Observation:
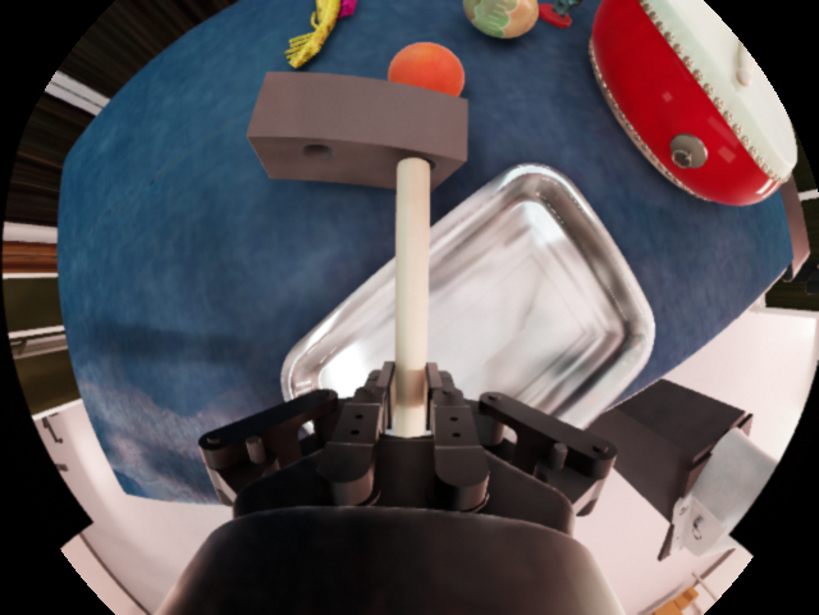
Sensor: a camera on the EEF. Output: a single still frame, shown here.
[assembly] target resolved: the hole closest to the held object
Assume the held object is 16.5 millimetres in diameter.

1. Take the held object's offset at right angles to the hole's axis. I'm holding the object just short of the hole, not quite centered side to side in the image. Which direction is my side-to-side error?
Leftward.

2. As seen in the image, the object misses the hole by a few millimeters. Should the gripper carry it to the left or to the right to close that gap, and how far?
To the right, 4 mm

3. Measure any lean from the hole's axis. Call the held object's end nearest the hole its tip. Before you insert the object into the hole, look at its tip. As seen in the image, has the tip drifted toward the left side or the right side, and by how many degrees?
The left side, 3 degrees

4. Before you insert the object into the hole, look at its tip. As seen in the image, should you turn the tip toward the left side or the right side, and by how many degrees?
The right side, 3 degrees

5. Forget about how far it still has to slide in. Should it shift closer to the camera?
No

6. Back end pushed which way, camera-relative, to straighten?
Toward the camera.
